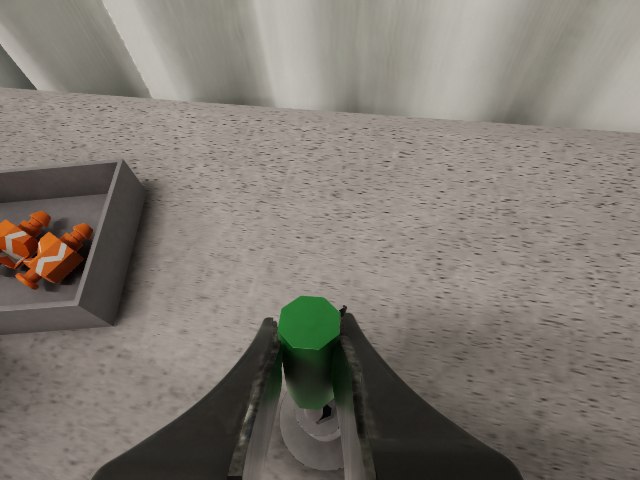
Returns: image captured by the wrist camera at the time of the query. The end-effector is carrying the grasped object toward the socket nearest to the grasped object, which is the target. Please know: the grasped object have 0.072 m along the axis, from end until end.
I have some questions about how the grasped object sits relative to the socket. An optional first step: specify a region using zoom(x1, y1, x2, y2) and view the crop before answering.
zoom(270, 370, 370, 470)
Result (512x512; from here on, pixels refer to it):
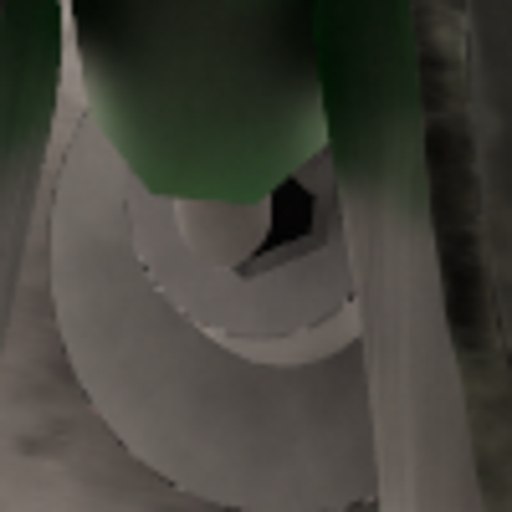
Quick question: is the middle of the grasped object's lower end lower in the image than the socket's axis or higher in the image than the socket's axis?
lower
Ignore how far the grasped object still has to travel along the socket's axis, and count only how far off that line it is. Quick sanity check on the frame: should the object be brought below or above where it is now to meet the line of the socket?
Above
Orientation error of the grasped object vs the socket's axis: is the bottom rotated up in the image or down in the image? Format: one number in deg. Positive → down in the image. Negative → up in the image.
12.8
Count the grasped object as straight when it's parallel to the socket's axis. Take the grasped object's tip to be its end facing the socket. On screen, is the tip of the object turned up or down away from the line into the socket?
down
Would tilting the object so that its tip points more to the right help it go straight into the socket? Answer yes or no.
yes
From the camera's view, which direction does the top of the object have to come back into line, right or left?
Left
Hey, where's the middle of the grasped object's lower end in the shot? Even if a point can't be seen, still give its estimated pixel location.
(225, 248)
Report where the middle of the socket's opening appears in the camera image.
(259, 186)
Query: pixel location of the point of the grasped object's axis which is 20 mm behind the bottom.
(220, 148)
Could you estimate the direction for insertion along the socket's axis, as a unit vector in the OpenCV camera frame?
[0.07, 0.52, 0.85]
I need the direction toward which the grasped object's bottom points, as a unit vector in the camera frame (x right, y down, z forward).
[0.01, 0.70, 0.72]
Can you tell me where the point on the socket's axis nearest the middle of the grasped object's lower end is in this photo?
(256, 180)
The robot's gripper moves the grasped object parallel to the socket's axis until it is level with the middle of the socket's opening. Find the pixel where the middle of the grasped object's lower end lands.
(229, 253)
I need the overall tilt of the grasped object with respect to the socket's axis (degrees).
13.3
